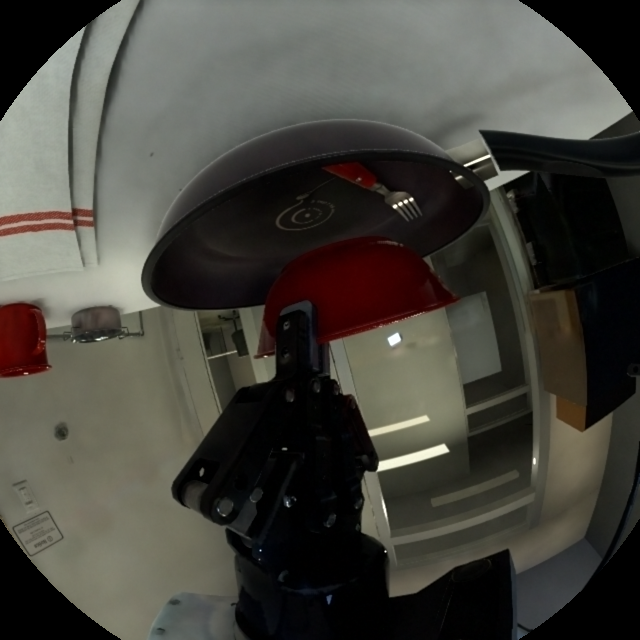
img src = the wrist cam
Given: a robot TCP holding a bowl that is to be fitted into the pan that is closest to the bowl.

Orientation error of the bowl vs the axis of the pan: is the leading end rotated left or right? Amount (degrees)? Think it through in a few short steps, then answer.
Leading end at (337, 261)
50 mm back along its center line: (355, 321)
If it were straight, that would be at (354, 322)
The difference has a component of 1.0 px right
At about 1.29 px/mm, that's 1.0 / 1.29 = 0.8 mm
Its tail end leans asin(0.8 / 50) = 1° that way, so its leading end points left
Answer: Left, 1°
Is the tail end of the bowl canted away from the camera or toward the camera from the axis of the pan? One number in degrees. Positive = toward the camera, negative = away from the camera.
0
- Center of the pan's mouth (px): (323, 266)
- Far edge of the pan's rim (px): (332, 289)
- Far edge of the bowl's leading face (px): (339, 273)
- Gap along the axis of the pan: 8.3 mm
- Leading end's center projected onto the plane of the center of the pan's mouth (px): (335, 251)
